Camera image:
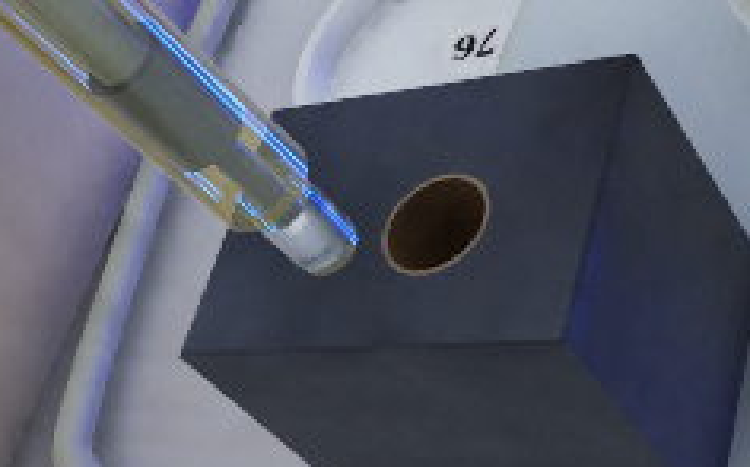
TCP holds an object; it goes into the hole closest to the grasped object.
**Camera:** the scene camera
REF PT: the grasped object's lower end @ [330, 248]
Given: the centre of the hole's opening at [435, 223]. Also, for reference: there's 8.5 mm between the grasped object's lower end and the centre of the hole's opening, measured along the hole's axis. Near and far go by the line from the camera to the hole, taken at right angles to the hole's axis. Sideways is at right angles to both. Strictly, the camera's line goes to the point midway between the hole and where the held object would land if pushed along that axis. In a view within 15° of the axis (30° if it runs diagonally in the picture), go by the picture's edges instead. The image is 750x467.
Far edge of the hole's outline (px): [409, 197]
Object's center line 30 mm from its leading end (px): [126, 61]
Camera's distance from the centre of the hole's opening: 14.5 cm
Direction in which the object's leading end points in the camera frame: [0.54, 0.49, 0.69]
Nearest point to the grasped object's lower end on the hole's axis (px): [392, 174]
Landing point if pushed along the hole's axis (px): [376, 295]
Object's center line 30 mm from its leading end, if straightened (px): [134, 45]
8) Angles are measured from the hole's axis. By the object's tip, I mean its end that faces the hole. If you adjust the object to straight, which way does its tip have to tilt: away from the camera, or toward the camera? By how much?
Toward the camera, 2 degrees
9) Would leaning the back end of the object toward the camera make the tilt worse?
Yes
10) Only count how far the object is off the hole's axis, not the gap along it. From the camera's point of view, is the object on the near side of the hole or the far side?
The near side.
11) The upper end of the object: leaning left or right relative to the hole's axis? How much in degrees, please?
Left, 2°
